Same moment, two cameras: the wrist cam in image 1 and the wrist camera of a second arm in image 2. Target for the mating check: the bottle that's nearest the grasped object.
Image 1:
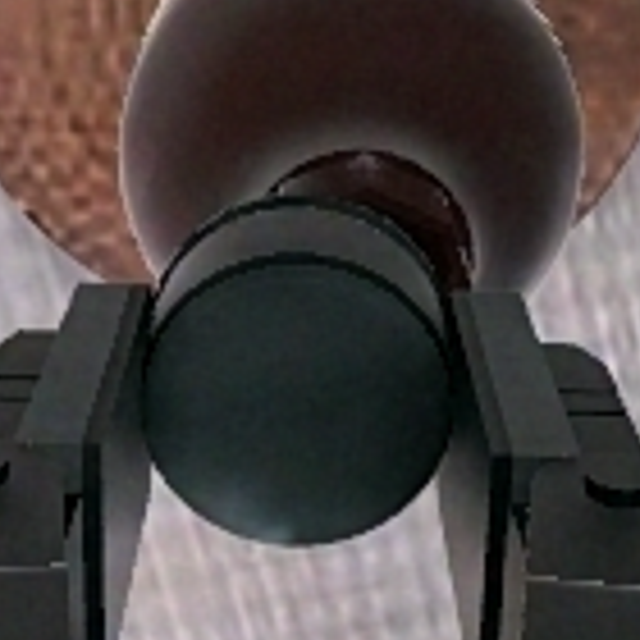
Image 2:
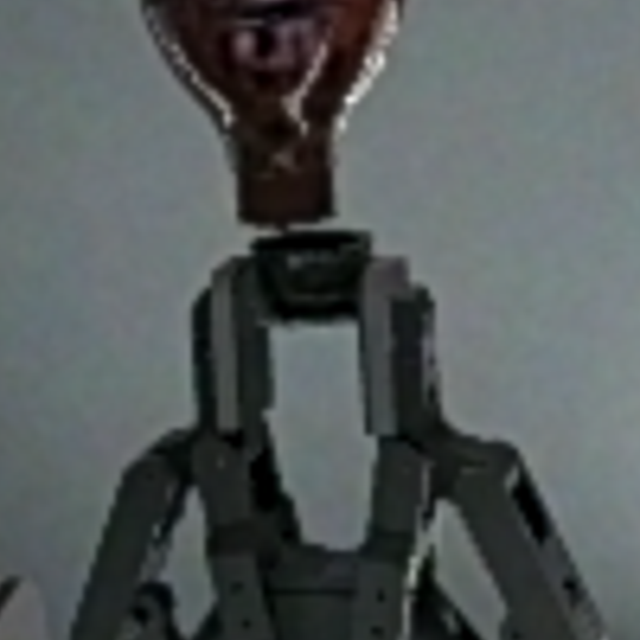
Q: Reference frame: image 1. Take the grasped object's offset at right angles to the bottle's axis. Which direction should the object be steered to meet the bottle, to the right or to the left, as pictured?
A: It should be steered to the right.
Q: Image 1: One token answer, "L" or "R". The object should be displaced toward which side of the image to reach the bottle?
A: R
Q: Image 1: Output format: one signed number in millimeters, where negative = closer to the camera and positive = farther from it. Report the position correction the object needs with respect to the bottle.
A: -1.8
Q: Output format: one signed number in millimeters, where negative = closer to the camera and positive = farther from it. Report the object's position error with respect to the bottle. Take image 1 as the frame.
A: 1.8
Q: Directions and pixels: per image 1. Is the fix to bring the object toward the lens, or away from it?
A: Toward the lens, 1.8 mm.
